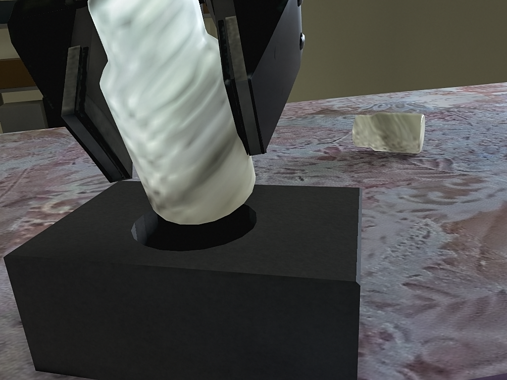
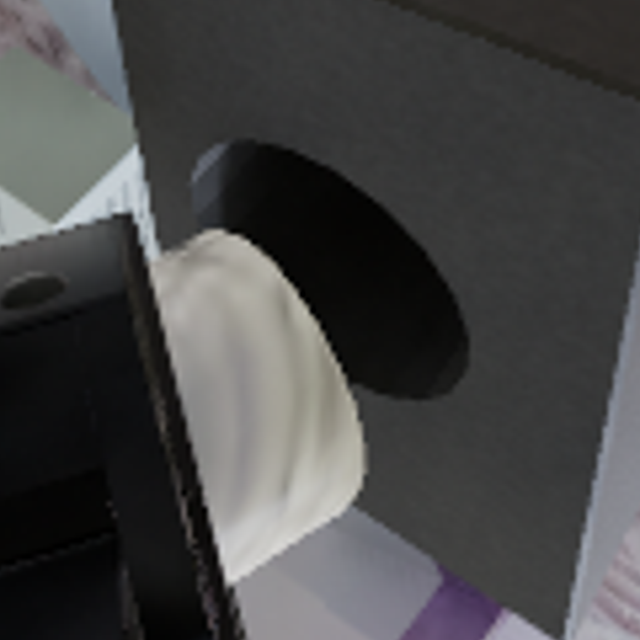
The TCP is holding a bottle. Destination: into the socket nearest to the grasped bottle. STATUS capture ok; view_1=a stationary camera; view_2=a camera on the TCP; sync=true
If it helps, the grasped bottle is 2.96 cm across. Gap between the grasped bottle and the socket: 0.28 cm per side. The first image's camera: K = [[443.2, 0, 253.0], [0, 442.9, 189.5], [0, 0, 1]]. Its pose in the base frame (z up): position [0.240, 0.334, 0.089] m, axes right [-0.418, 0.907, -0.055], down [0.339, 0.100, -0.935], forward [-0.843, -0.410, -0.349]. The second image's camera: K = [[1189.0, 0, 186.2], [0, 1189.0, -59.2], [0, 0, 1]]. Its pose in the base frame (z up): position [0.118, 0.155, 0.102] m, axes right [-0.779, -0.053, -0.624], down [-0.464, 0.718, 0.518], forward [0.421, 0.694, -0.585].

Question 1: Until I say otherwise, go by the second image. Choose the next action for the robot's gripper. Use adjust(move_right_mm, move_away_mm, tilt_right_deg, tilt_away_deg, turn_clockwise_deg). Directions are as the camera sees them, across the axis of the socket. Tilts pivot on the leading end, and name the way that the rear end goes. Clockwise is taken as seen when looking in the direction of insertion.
adjust(-2.7, -2.2, 20, -6, 0)
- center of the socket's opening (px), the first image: (195, 221)
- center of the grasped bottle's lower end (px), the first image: (204, 191)
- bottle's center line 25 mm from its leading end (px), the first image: (179, 114)
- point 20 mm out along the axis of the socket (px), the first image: (187, 153)
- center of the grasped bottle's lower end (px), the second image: (288, 355)
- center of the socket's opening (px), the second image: (320, 273)
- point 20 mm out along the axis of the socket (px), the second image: (205, 413)
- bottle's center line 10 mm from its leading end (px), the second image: (205, 402)
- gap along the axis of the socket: 8.6 mm
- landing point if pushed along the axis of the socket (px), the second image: (333, 298)
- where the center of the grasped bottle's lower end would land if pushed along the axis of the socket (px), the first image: (207, 219)
